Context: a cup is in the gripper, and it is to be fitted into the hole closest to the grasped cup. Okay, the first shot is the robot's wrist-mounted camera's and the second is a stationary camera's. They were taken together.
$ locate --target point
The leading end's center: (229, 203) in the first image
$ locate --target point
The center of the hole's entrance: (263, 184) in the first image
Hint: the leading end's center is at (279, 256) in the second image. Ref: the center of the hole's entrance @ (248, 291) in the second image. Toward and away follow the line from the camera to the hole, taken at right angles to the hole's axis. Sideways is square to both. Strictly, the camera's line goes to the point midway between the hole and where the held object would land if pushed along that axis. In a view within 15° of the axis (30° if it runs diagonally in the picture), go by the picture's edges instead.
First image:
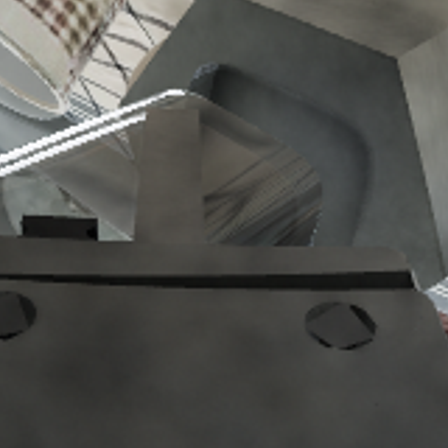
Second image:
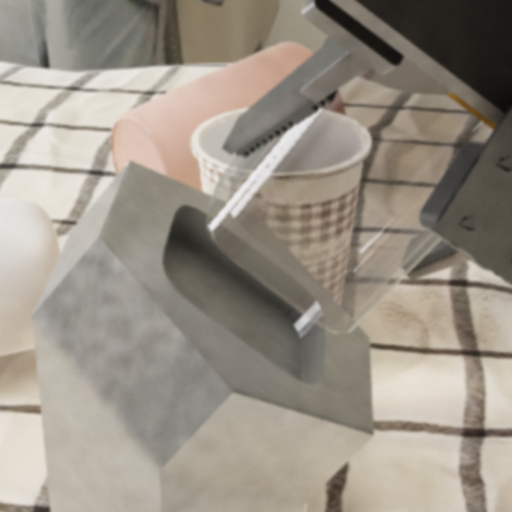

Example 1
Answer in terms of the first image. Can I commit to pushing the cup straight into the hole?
No. Twist the cup 3° counterclockwise, as seen from its back end. Then slide it straight in.
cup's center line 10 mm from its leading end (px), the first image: (206, 217)
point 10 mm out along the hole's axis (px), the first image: (243, 197)
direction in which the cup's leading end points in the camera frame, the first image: [0.62, -0.31, 0.72]
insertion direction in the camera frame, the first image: [0.61, -0.30, 0.74]
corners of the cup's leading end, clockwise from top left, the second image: (220, 173), (350, 273), (346, 348), (197, 236)
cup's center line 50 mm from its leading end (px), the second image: (380, 141)
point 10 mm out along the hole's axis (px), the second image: (267, 269)
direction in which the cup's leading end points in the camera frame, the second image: [-0.63, 0.72, 0.29]
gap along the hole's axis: 0.0159 m
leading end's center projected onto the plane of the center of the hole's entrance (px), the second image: (248, 290)
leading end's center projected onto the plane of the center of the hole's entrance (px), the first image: (261, 182)
